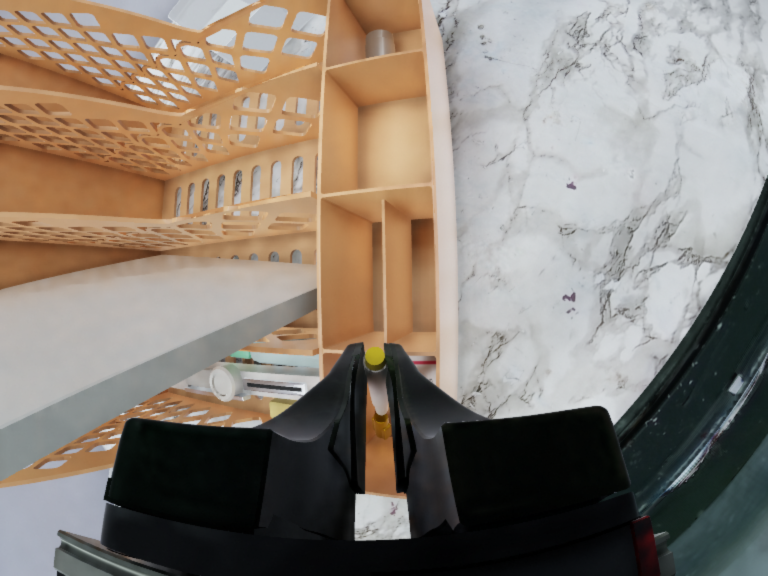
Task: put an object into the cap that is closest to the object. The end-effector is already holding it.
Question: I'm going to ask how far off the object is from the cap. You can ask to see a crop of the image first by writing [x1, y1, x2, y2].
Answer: [340, 340, 440, 440]
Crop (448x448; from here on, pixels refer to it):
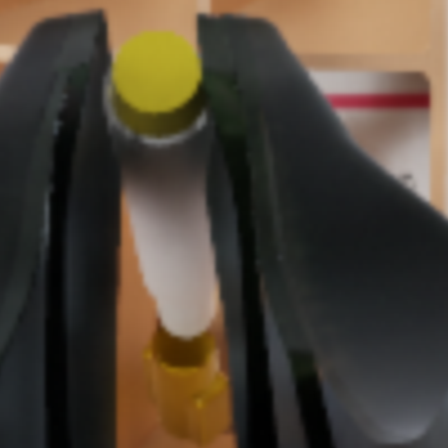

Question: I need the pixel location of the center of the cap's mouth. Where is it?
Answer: [182, 344]

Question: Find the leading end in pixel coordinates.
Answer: [186, 311]

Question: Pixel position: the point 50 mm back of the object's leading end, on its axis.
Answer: [175, 222]

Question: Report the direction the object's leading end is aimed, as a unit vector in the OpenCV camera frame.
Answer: [0.02, 0.51, 0.86]

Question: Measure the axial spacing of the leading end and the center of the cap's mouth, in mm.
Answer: 18.1 mm

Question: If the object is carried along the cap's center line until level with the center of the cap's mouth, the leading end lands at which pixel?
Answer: [191, 362]

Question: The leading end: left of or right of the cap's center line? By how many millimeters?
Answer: right, 1.0 mm

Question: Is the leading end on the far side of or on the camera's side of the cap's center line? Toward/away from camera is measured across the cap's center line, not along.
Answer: camera's side

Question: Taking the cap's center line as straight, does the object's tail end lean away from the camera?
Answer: no
